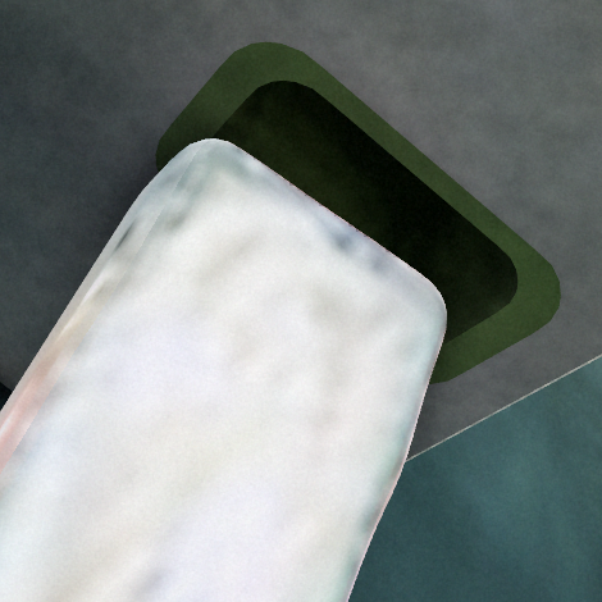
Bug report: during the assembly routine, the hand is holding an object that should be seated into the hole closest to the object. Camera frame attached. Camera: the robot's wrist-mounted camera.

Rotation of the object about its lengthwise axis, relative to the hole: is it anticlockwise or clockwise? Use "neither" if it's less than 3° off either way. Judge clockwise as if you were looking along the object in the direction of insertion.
neither
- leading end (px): (303,231)
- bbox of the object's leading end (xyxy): [171, 129, 444, 320]
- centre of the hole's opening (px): (349,227)

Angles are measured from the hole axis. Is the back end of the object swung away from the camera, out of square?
Yes
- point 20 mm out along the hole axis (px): (303,335)
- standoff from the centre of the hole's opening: 4.6 mm
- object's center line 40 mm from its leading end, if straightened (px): (176,495)

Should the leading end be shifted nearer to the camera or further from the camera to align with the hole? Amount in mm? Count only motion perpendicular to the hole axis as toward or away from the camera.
further, 0.3 mm
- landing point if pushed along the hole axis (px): (314,210)
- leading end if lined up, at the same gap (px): (339,249)

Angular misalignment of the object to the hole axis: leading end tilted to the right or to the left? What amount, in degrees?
right, 1°

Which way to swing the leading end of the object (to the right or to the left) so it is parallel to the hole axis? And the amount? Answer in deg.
left, 1°

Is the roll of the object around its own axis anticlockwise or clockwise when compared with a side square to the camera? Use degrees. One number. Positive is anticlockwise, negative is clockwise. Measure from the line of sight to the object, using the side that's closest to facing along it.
-17
